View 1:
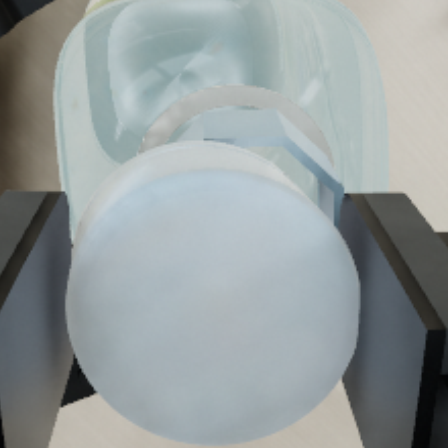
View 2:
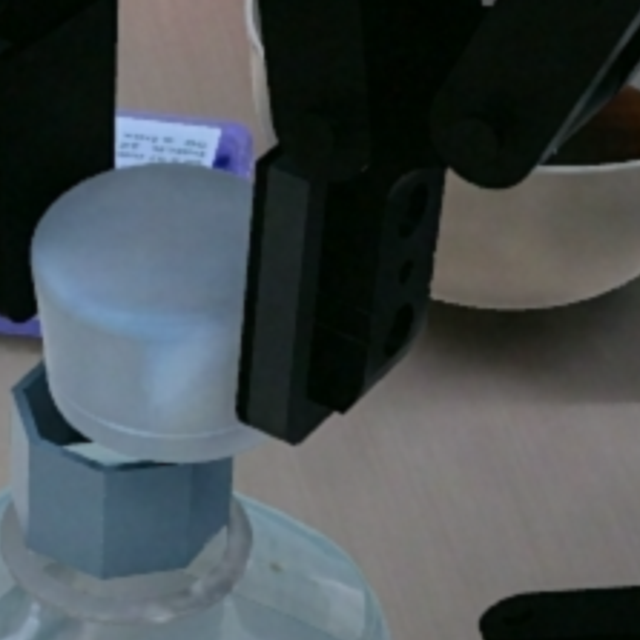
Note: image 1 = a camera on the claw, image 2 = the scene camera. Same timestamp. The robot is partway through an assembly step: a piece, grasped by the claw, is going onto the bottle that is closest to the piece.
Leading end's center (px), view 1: (198, 265)
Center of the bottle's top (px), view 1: (247, 231)
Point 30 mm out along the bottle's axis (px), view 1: (262, 334)
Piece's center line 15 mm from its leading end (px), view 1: (198, 305)
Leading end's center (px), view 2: (181, 372)
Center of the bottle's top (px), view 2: (124, 401)
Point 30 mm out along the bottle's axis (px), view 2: (132, 198)
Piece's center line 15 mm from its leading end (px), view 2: (179, 276)
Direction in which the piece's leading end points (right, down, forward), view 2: [0.00, 0.76, 0.65]
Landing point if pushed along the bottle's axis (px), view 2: (179, 411)
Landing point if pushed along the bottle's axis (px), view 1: (198, 247)
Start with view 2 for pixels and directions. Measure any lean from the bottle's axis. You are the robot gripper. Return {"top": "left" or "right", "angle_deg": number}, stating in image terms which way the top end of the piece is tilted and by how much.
{"top": "left", "angle_deg": 3.2}
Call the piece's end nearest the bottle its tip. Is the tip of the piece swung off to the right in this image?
Yes.
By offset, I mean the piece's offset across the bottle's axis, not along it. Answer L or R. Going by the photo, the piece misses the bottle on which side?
R
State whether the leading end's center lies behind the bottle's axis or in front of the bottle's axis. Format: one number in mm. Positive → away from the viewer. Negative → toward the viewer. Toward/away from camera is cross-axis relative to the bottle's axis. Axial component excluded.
-1.5
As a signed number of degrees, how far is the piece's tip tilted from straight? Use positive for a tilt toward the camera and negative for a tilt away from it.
-4.3°
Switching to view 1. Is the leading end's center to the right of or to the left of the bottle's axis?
Left
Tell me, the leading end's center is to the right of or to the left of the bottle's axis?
Left
